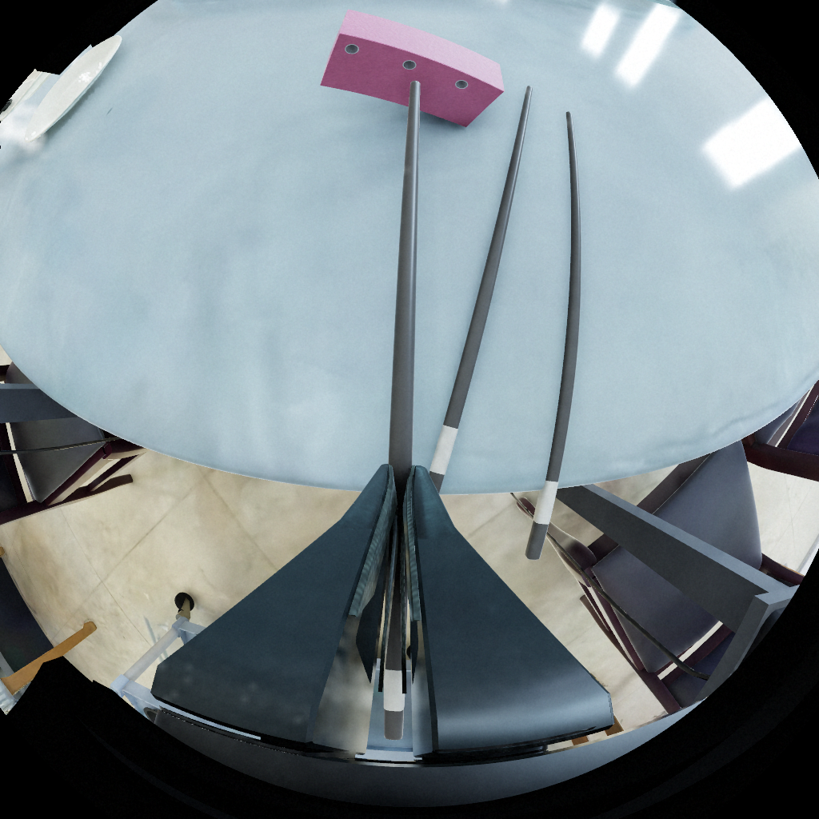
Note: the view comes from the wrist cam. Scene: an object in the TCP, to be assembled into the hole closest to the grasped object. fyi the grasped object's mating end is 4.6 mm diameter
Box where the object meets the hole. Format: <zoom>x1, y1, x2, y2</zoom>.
<zoom>370, 50, 470, 150</zoom>
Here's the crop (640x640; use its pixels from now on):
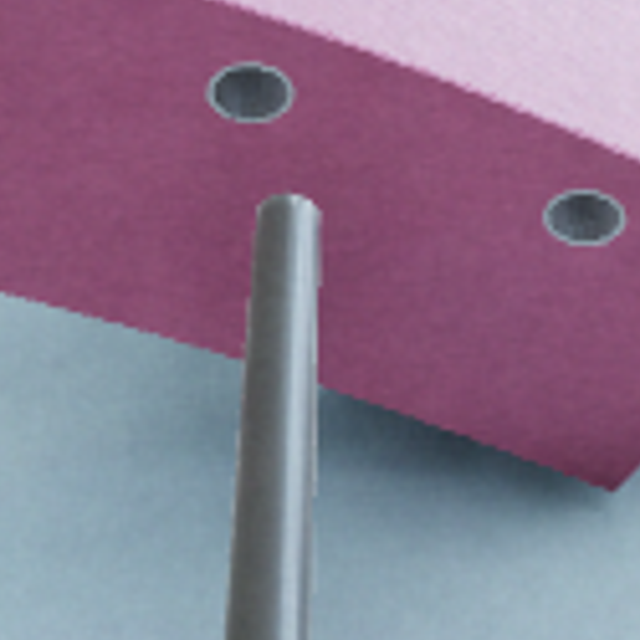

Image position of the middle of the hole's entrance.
(250, 93)

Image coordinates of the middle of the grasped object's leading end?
(287, 209)

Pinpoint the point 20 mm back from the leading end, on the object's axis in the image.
(280, 364)

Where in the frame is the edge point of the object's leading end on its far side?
(285, 231)

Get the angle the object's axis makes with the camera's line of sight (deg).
34.4

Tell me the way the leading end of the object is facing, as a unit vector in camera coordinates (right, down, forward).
[0.03, -1.00, 0.03]

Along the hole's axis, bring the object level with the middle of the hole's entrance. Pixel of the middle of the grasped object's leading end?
(293, 69)

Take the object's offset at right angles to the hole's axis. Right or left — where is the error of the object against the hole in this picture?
Right

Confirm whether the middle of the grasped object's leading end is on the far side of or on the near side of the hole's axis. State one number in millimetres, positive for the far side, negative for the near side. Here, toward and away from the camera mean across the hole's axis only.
-2.7

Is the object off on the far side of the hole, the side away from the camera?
No

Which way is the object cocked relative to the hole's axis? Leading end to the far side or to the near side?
Far side

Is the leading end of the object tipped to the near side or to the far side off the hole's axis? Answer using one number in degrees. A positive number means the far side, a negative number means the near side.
4.2
